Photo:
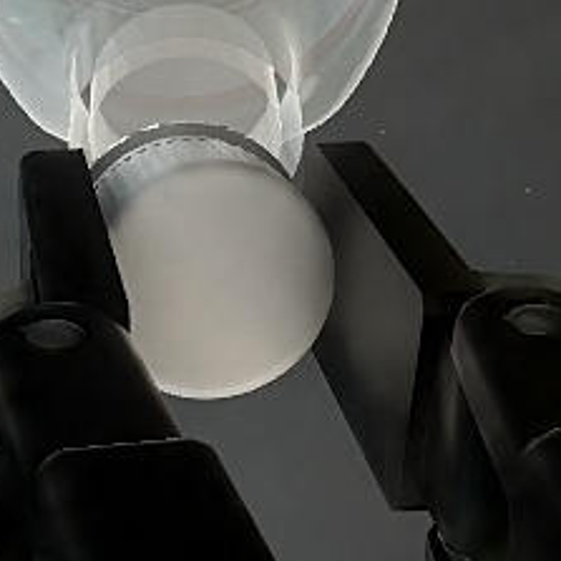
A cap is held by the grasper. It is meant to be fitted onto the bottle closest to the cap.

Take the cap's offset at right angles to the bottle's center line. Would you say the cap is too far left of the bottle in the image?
Yes
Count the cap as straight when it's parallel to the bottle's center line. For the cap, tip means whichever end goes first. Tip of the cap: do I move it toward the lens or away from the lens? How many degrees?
Toward the lens, 18°
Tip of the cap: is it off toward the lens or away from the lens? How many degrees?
Away from the lens, 18°
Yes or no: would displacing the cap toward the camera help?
Yes
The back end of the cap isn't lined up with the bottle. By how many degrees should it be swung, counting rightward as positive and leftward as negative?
-10°
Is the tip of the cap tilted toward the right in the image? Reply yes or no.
no
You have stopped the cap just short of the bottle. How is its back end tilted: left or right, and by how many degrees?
Right, 10°
